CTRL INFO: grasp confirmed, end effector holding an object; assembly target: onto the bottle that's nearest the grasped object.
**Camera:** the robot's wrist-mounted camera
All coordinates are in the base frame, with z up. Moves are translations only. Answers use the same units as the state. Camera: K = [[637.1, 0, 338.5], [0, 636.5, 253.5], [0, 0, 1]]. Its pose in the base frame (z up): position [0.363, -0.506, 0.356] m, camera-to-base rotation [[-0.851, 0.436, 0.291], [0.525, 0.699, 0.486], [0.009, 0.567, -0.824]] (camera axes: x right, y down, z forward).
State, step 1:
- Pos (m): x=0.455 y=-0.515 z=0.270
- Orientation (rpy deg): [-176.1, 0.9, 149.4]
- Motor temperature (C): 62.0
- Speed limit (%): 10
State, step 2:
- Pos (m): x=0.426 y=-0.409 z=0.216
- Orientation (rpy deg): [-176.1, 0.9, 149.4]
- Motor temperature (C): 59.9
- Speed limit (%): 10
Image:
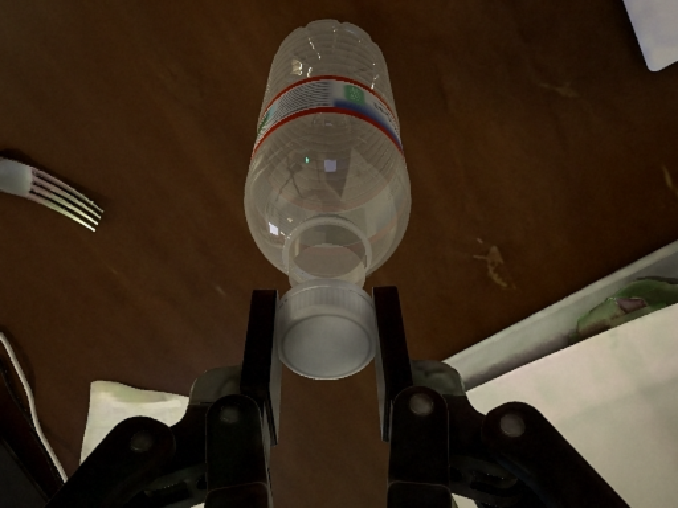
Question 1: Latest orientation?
[-176.1, 0.9, 149.4]

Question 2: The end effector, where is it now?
x=0.426 y=-0.409 z=0.216

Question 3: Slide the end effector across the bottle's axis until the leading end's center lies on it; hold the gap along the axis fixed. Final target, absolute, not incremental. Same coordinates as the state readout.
x=0.428 y=-0.406 z=0.216
